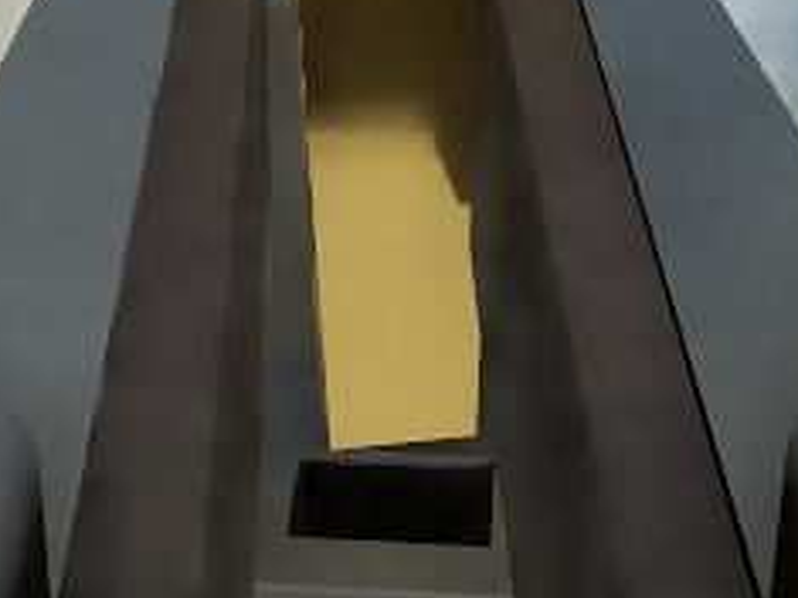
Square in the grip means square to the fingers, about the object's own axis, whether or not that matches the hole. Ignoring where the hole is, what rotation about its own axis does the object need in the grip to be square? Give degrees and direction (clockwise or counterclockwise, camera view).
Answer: 8° clockwise
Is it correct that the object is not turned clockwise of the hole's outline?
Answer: Yes
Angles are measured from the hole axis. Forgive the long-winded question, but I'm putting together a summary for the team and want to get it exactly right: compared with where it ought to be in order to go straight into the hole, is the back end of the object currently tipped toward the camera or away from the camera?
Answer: Away
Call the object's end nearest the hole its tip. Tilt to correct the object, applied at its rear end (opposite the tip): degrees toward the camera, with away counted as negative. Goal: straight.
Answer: 8°
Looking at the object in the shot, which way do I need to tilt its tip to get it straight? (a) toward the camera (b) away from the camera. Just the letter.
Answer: b
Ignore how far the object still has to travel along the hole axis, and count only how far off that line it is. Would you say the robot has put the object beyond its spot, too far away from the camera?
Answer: Yes
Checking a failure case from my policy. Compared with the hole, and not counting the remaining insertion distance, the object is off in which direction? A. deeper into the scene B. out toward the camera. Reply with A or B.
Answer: A
